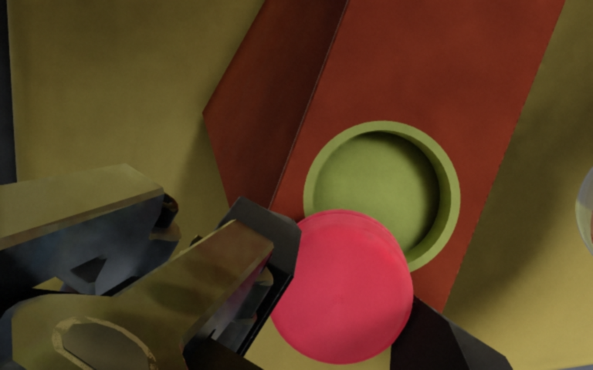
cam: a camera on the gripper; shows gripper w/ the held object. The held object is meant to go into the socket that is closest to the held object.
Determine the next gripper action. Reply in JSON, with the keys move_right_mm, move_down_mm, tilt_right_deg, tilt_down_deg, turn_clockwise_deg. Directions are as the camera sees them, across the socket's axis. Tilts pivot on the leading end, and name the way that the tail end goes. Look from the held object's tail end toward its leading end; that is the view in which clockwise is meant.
{"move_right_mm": 11.6, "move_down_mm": -17.0, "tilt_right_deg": 6, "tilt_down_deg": -7, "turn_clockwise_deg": 0}

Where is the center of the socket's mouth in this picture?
[382, 199]

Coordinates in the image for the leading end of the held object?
[339, 272]

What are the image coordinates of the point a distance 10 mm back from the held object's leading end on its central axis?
[339, 287]

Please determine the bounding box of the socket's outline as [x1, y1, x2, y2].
[312, 130, 451, 268]

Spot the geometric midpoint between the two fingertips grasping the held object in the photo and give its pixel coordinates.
[343, 268]

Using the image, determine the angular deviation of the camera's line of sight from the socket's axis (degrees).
11°

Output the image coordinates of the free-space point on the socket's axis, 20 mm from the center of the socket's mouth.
[397, 207]

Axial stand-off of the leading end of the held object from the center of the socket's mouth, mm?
Can't tell exactly from nearly end-on: about 0 to 11 mm. A look from the side would help.

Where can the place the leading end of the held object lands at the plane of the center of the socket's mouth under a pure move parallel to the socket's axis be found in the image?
[336, 266]

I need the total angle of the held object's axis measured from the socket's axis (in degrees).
9°
